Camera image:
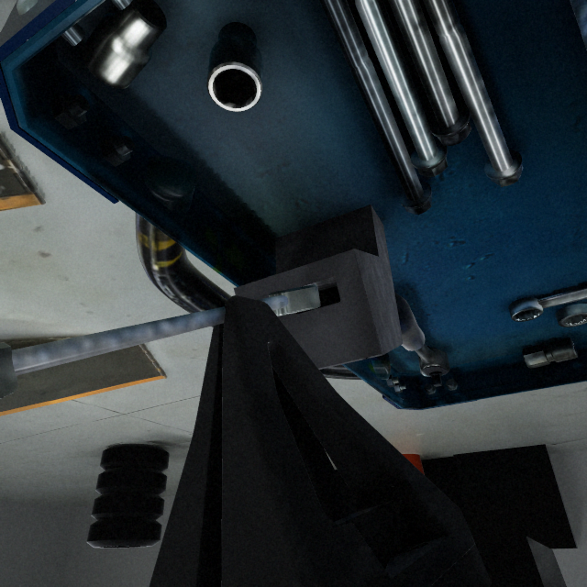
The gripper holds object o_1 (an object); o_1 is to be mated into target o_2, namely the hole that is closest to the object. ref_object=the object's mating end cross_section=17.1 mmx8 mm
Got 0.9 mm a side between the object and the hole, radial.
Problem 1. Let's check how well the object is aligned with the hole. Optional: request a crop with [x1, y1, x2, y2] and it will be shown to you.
[210, 220, 380, 390]
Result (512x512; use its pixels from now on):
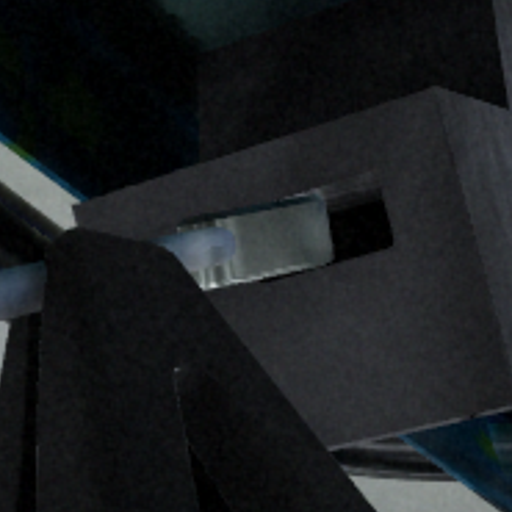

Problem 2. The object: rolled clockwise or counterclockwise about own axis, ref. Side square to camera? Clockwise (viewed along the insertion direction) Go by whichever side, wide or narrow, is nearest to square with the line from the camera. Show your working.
Across its leading end, its midline runs from (284, 199) to (296, 265)
Square to the camera, that would run from (283, 199) to (298, 264)
So it's rolled about 3° clockwise
Final answer: Clockwise

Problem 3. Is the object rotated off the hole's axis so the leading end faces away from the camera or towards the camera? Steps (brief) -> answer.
Leading end at (290, 232)
50 mm back along its center line: (24, 294)
If it were straight, that would be at (73, 236)
The difference has a component of 53.2 px away from the camera
At about 9.82 px/mm, that's 53.2 / 9.82 = 5.4 mm
Its back end leans asin(5.4 / 50) = 6° that way, so its leading end points towards the camera
Final answer: Towards

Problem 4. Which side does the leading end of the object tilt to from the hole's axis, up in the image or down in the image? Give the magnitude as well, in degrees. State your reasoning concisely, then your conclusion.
Leading end at (290, 232)
50 mm back along its center line: (24, 294)
If it were straight, that would be at (73, 236)
The difference has a component of 56.8 px down in the image
At about 11.47 px/mm, that's 56.8 / 11.47 = 5.0 mm
Its back end leans asin(5.0 / 50) = 6° that way, so its leading end points up in the image
Final answer: 6° up

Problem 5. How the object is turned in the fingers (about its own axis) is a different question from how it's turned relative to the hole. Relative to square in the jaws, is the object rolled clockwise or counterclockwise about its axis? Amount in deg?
20° clockwise

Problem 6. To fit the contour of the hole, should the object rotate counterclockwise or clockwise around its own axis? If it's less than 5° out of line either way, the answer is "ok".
Counterclockwise
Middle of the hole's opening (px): (316, 228)
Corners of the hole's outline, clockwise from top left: (240, 211), (375, 170), (395, 246), (259, 285)
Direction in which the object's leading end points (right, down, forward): [0.49, -0.10, 0.86]
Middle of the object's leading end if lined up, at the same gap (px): (291, 229)
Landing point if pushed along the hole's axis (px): (315, 231)
